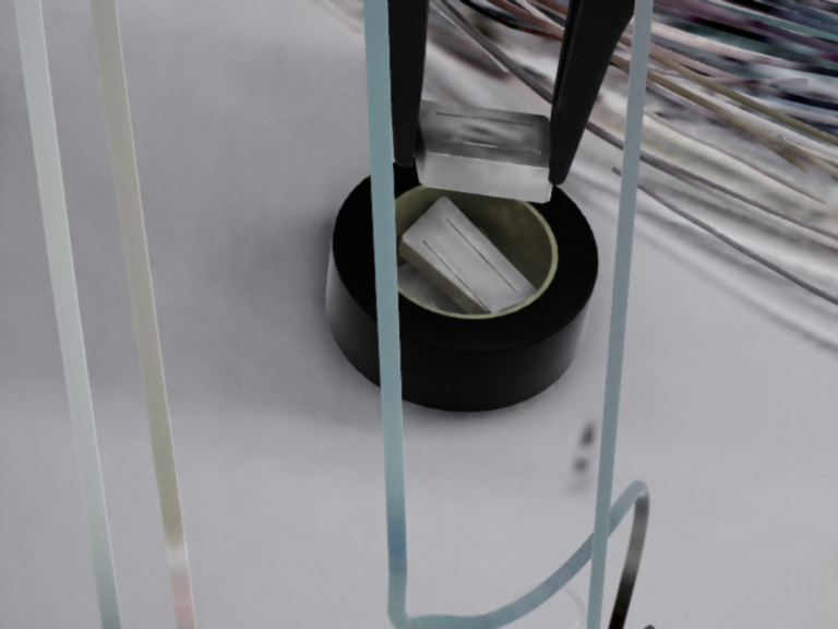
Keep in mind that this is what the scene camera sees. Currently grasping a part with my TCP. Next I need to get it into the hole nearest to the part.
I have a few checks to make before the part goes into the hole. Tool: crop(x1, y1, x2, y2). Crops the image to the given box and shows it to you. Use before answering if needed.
crop(290, 120, 640, 470)
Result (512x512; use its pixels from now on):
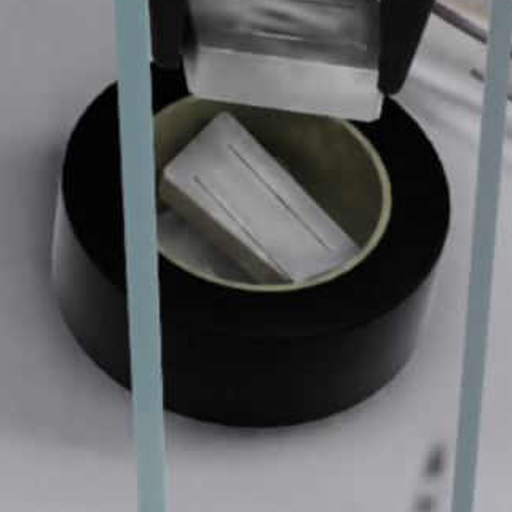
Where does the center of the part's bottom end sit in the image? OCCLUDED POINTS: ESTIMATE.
[275, 71]
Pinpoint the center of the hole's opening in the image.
[257, 185]
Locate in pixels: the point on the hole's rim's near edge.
[240, 282]
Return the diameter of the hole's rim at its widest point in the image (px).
253 px
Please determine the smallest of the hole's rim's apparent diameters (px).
190 px
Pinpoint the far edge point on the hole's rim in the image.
[272, 93]
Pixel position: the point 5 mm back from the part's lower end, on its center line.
[279, 40]
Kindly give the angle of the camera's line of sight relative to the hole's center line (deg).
42°
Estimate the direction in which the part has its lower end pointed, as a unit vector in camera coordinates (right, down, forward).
[-0.11, 0.80, 0.59]
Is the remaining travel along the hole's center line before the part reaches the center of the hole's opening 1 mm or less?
No
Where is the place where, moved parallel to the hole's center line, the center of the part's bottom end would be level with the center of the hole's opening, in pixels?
[251, 212]
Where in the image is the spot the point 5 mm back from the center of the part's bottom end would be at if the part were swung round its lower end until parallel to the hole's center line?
[279, 46]
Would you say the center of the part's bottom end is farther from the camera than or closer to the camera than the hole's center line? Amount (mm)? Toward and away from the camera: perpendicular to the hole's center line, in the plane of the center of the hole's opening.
Closer, 5.2 mm
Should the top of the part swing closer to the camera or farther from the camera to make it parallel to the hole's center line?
Closer
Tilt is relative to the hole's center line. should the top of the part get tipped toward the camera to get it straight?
yes
